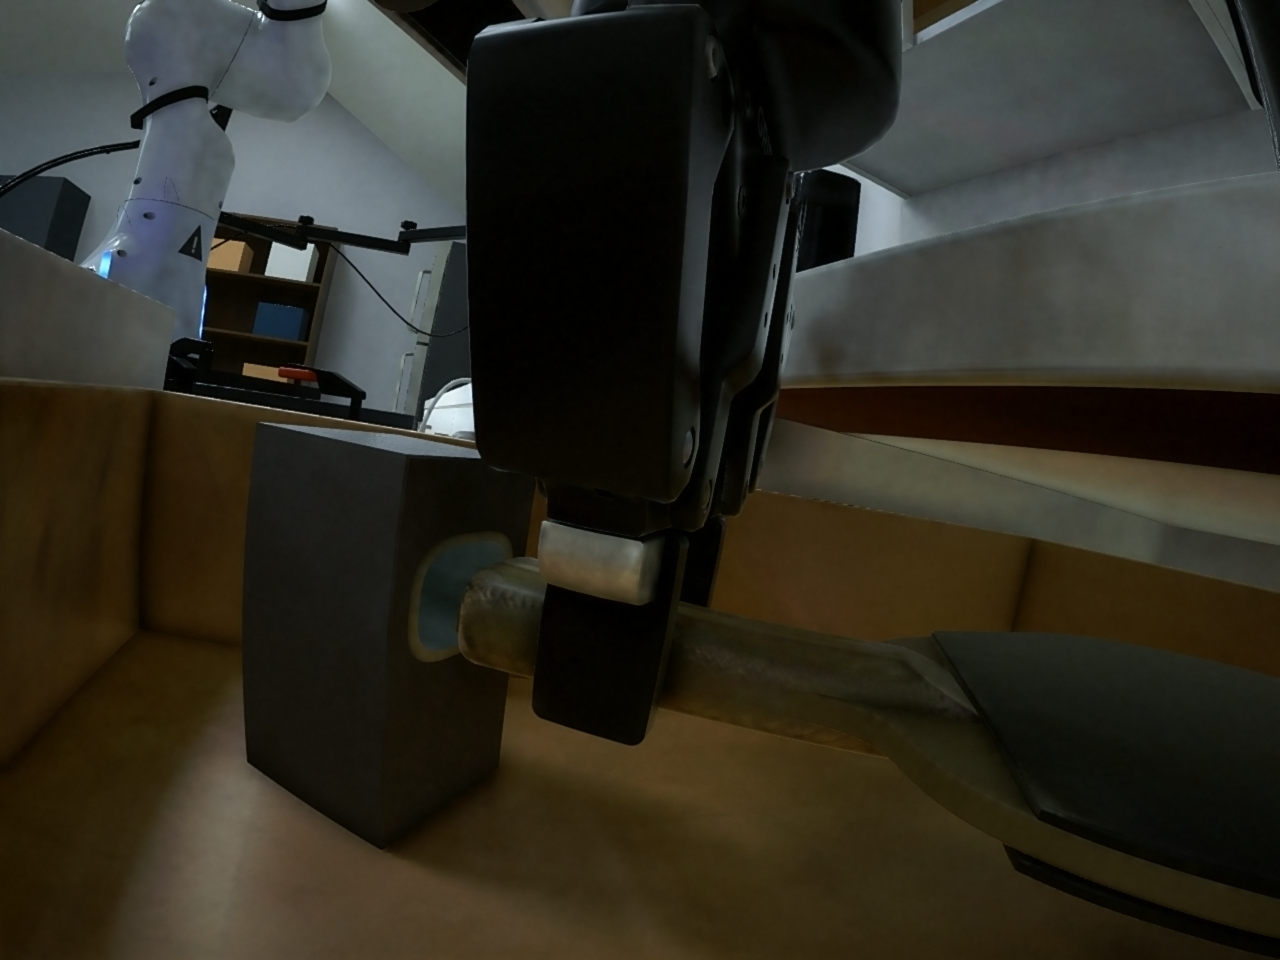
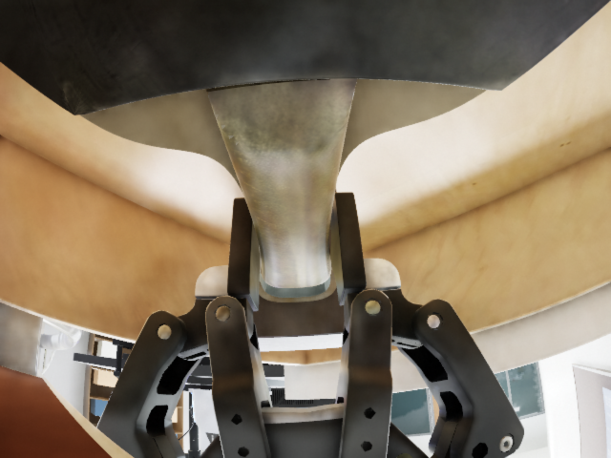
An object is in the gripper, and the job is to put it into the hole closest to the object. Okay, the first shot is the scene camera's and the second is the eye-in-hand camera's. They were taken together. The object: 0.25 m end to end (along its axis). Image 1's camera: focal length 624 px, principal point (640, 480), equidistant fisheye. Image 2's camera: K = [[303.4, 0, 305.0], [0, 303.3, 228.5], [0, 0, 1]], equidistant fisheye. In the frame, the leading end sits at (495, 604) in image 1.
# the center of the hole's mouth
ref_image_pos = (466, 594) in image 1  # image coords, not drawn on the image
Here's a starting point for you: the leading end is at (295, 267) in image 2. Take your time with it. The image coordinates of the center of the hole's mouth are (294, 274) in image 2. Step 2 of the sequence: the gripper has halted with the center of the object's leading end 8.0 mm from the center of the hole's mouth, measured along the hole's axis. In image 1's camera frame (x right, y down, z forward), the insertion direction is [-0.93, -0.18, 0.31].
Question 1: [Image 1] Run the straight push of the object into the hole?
Yes. It's lined up and straight, so push it straight in.

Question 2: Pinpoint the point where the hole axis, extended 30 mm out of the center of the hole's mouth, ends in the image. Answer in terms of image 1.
(585, 630)

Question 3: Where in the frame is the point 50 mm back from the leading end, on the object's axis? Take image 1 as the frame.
(715, 663)

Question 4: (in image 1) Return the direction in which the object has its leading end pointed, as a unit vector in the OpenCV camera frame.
[-0.94, -0.17, 0.30]

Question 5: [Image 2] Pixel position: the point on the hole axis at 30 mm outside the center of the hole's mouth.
(293, 246)

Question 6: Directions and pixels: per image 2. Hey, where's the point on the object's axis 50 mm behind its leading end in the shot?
(291, 207)

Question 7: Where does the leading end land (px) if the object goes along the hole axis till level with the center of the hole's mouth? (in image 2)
(295, 273)

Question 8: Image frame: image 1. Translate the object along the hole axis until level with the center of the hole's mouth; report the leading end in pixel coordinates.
(466, 595)

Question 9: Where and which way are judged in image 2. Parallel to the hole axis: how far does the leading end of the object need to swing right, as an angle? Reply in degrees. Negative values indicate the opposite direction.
-0.6
